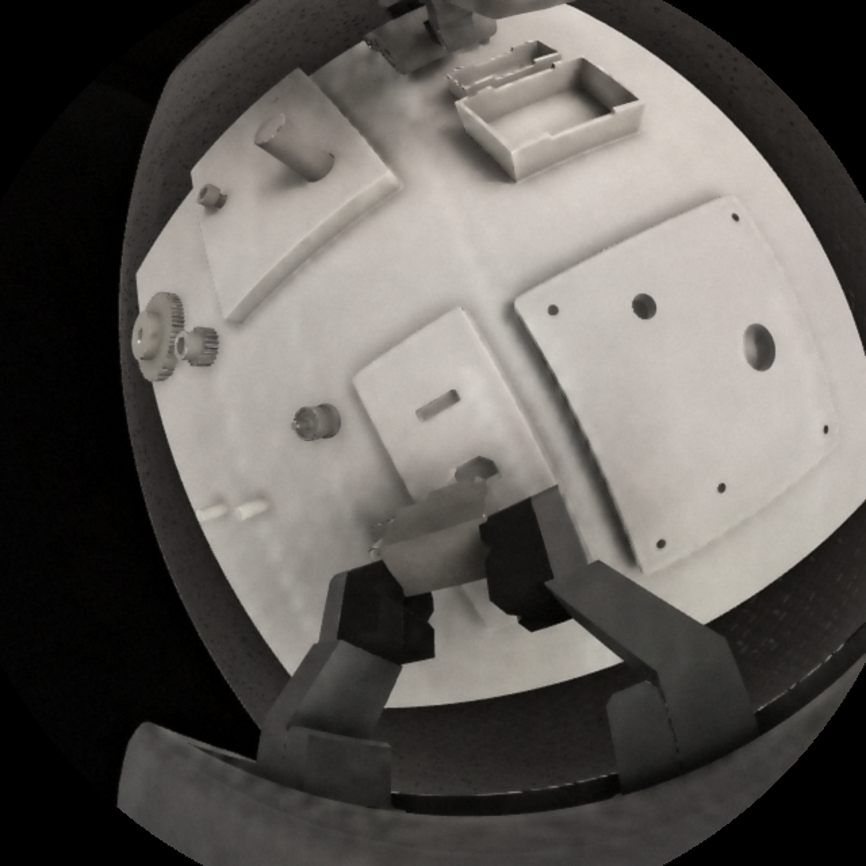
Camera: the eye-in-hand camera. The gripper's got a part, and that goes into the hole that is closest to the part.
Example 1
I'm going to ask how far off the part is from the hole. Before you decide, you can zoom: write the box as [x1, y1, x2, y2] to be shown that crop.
[370, 390, 550, 570]
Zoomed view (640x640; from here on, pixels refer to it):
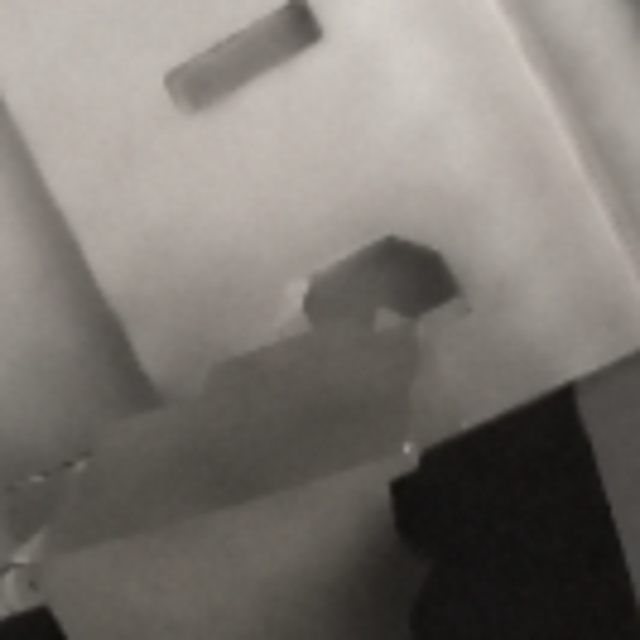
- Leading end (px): (316, 385)
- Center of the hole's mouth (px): (362, 306)
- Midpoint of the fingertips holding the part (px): (292, 563)
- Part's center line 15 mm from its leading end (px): (287, 497)
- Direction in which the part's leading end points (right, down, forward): [0.18, -0.26, 0.95]
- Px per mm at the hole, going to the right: 10.1
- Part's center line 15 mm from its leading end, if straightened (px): (256, 462)
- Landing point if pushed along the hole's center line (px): (399, 280)

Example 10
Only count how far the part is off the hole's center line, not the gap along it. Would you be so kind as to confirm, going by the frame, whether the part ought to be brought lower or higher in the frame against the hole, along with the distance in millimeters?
Lower, 2.8 mm

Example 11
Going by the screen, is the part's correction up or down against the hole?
The correction is down on the screen.

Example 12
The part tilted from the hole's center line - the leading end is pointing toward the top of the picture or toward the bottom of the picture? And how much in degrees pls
Up, 8°

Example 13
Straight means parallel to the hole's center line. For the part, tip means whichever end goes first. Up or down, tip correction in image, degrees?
Down 8°

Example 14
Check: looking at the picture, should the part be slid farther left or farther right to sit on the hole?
Farther left

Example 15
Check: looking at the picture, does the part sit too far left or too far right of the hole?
Too far right
